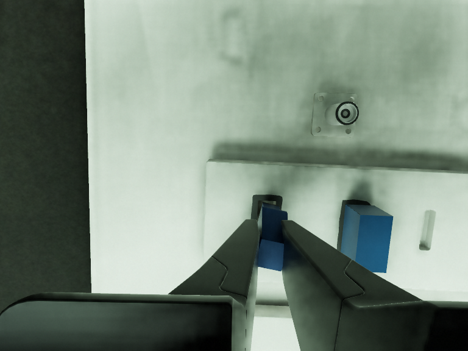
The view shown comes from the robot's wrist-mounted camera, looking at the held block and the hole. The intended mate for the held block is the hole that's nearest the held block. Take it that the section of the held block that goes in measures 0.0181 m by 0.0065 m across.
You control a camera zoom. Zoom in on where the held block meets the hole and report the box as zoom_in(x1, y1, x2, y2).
zoom_in(220, 180, 320, 280)
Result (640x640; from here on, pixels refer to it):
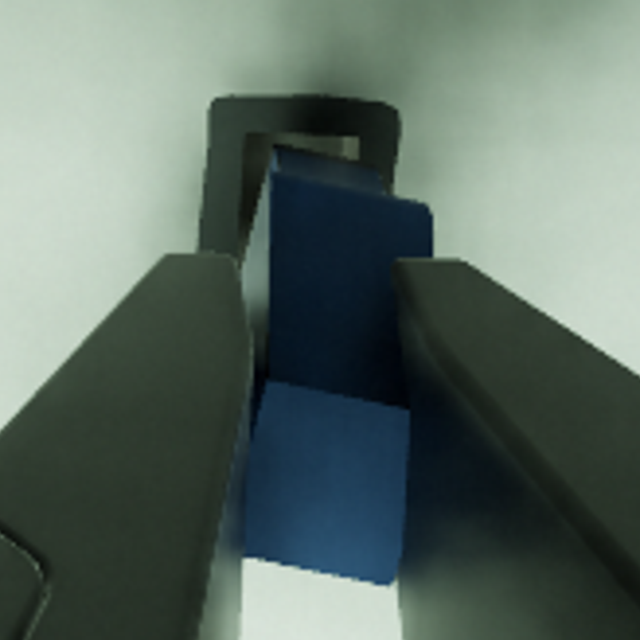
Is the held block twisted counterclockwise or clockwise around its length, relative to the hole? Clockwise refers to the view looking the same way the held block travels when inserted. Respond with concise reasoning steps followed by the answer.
Across its leading end, its midline runs from [239, 276] to [340, 298]
Matched to the hole, that would run from [238, 284] to [341, 290]
So it's rolled about 9° clockwise
Answer: Clockwise
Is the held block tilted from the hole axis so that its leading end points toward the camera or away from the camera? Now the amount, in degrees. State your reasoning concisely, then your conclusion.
Leading end at [290, 287]
20 mm back along its center line: [319, 432]
If it were straight, that would be at [325, 405]
The difference has a component of 25.3 px away from the camera
At about 18.01 px/mm, that's 25.3 / 18.01 = 1.4 mm
Its tail end leans asin(1.4 / 20) = 4° that way, so its leading end points toward the camera
Answer: Toward, 4°
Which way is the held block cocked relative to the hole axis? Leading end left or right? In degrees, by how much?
Right, 2°
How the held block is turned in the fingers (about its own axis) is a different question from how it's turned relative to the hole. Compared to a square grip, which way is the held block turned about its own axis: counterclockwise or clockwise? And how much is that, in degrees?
Clockwise, 12°
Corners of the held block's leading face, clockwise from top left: [273, 142], [376, 164], [306, 428], [206, 407]
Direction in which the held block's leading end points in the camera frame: [0.02, -0.23, 0.97]
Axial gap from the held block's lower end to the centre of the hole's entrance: 1.2 mm
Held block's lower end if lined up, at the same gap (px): [294, 287]
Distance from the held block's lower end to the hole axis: 0.3 mm
